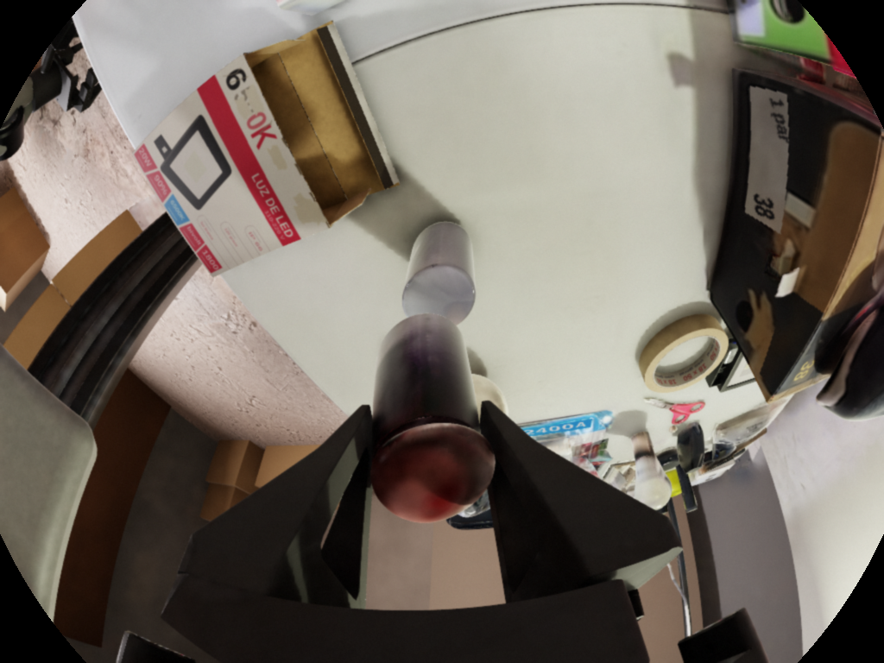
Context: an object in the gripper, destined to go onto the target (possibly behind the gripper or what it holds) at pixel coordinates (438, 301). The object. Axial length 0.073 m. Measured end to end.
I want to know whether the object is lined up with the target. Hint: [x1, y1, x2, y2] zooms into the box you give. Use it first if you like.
[220, 140, 660, 580]
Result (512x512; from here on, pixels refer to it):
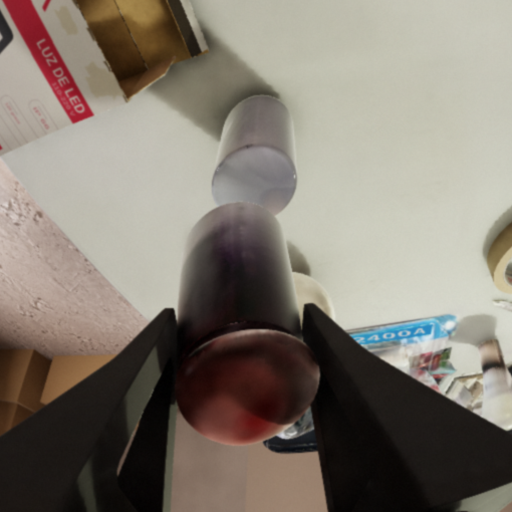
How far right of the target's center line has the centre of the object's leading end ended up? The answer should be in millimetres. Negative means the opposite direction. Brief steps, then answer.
Leading end at (233, 258), target at (253, 188)
Gap along the axis ≈ 42.6 mm
Pushed straight on, it lands at (240, 187)
Its miss has a component of 12.9 px left
Scale that way ≈ 2.15 px/mm
Offset = 12.9 / 2.15 = 6.0 mm
Answer: -6.0
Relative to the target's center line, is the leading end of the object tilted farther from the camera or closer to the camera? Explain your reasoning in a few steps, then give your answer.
If it were straight, the object would be seen about 51° from end-on
It's seen about 33° from end-on
Its back end leans 51 - 33 = 18° closer to the camera, so its leading end points farther from the camera
Answer: Farther
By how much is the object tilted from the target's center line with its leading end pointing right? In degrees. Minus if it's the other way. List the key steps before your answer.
Leading end at (233, 258)
50 mm back along its center line: (238, 354)
If it were straight, that would be at (221, 380)
The difference has a component of 15.5 px right
At about 3.34 px/mm, that's 15.5 / 3.34 = 4.6 mm
Its back end leans asin(4.6 / 50) = 5° that way, so its leading end points left
Answer: -5
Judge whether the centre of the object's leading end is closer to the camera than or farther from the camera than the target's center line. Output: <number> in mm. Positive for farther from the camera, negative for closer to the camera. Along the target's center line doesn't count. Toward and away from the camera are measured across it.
-0.1
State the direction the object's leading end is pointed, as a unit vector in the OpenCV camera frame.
[-0.08, -0.47, 0.88]
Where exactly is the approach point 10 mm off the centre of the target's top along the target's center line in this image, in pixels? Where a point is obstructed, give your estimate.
(252, 203)
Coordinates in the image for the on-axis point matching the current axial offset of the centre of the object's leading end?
(248, 260)
